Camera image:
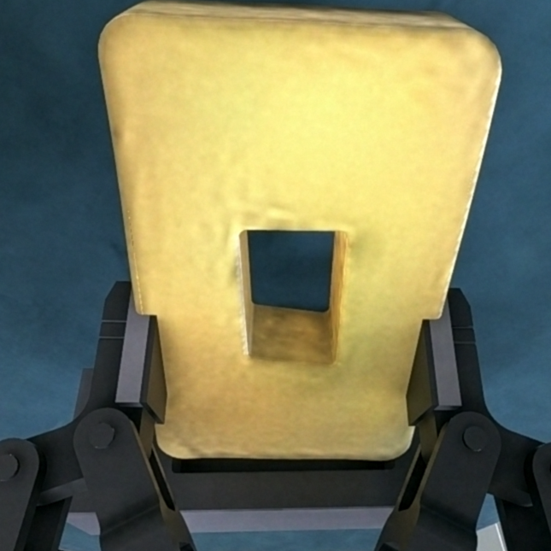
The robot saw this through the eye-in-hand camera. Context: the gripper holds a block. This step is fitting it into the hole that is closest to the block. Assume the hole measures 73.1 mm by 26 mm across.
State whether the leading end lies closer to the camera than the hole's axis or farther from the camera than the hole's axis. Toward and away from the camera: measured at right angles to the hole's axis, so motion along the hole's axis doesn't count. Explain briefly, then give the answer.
Leading end at (284, 429), hole at (283, 432)
Gap along the axis ≈ 16.4 mm
Pushed straight in, it lands at (283, 445)
Its miss has a component of 12.8 px closer to the camera
Scale that way ≈ 2.94 px/mm
Offset = 12.8 / 2.94 = 4.4 mm
Answer: Closer
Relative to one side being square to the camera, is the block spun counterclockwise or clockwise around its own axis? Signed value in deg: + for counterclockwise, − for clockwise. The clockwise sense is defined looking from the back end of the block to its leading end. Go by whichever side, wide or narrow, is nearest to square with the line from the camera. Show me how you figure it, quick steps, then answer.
Across its leading end, its midline runs from (177, 428) to (389, 430)
Square to the camera, that would run from (178, 425) to (389, 433)
So it's rolled about 2° counterclockwise
Answer: +2
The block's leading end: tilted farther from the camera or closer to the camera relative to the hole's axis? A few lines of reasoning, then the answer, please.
If it were straight, the block would be seen about 18° from end-on
It's seen about 42° from end-on
Its back end leans 42 - 18 = 24° farther from the camera, so its leading end points closer to the camera
Answer: Closer
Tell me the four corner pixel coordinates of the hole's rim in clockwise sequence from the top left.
(177, 397), (386, 394), (395, 469), (170, 473)
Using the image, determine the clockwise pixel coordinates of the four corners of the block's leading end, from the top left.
(183, 399), (382, 401), (396, 463), (171, 461)
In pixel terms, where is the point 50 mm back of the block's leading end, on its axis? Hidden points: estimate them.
(290, 295)
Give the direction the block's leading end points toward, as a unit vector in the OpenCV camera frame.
[-0.04, 0.82, 0.57]
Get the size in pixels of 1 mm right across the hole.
3.0
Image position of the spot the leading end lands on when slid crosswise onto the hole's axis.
(284, 415)
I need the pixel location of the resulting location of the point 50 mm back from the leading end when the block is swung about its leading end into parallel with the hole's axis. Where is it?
(288, 359)
